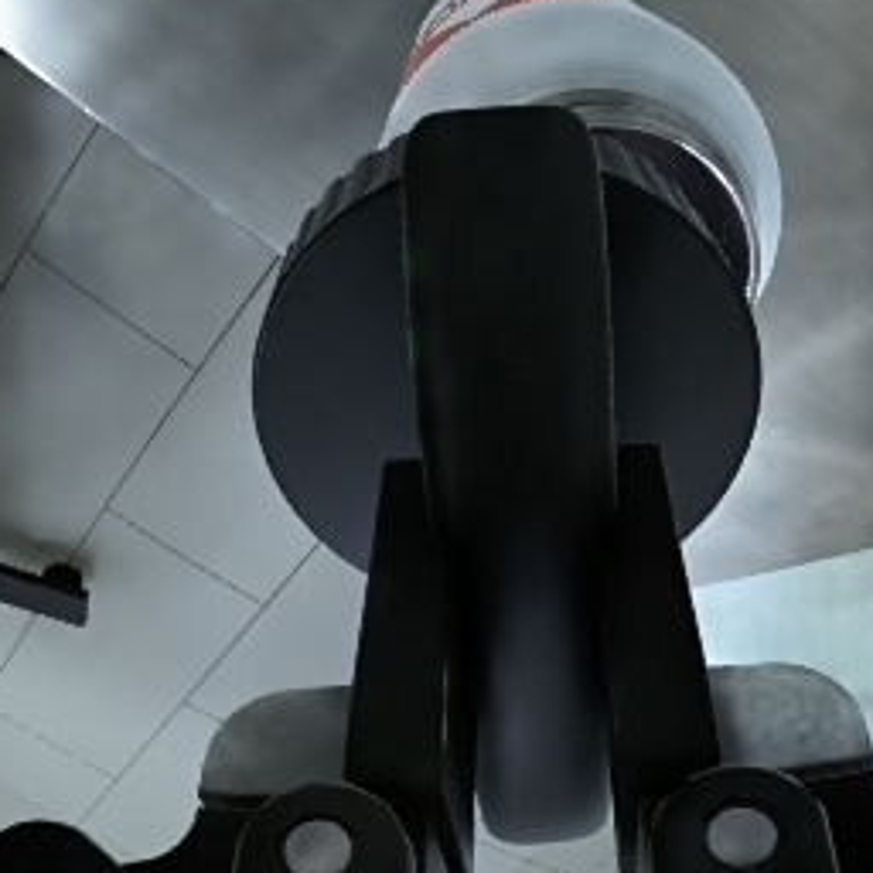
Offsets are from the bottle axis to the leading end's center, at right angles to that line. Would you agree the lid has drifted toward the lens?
Yes

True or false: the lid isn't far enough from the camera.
True

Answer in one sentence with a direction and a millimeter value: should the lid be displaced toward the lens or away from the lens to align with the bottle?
It should be displaced 6.9 mm away from the lens.

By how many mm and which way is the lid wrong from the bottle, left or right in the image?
18.1 mm left
